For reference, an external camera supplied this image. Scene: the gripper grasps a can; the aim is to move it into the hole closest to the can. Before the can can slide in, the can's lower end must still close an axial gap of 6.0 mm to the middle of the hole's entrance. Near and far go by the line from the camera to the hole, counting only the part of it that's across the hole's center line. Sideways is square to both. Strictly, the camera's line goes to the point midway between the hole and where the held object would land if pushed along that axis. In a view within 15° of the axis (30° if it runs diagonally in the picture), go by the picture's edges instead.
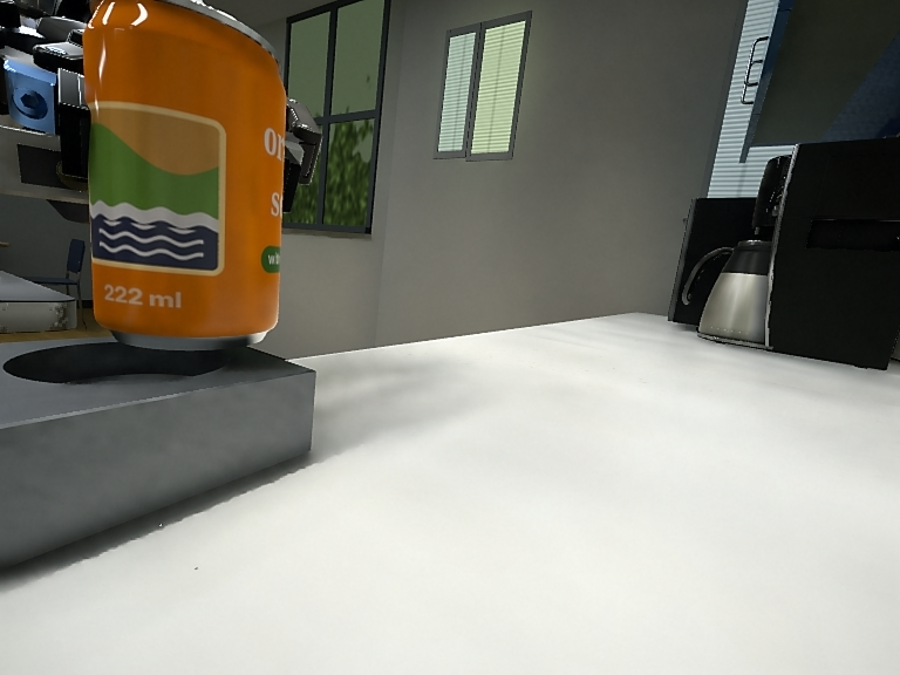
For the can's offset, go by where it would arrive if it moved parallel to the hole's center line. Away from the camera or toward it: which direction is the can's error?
Away from the camera.

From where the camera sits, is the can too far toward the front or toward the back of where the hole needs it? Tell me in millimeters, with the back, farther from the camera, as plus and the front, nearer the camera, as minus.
+10.1 mm

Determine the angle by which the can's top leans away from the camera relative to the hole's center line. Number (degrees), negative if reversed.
-0.5

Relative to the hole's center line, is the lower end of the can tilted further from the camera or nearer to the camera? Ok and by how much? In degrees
Further, 0.5°

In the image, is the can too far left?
No

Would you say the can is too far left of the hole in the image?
No

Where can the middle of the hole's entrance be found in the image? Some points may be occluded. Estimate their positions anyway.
[131, 359]

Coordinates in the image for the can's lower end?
[195, 336]

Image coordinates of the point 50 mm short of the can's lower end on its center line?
[195, 202]

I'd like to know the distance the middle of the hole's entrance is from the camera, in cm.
17.7 cm

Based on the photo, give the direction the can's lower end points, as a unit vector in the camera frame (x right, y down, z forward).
[-0.11, 0.98, 0.17]

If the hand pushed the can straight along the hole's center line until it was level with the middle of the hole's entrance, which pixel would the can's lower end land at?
[194, 351]

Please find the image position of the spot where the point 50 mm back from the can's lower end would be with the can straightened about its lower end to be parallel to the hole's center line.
[198, 203]

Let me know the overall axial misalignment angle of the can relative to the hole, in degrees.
1.2°
